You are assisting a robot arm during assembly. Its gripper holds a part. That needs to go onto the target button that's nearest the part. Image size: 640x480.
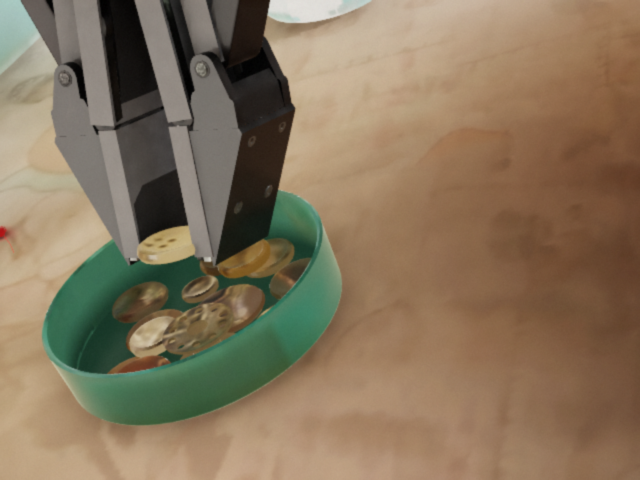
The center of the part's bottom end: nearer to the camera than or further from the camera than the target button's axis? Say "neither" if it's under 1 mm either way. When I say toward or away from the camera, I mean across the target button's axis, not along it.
Nearer
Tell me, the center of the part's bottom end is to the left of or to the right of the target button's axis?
Left
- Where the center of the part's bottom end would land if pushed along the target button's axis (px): (211, 328)
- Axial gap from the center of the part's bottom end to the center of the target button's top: 27.0 mm
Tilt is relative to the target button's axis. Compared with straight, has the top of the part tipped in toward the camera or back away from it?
It has tipped 8 degrees back away from the camera.
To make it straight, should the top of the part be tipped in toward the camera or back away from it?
It should be tipped 8 degrees in toward the camera.
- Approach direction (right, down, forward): [0.35, 0.79, 0.50]
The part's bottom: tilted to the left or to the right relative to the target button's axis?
Left
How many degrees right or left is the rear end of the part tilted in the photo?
9° right.
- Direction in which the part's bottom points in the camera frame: [0.24, 0.90, 0.36]
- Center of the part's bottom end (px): (174, 252)
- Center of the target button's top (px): (225, 307)
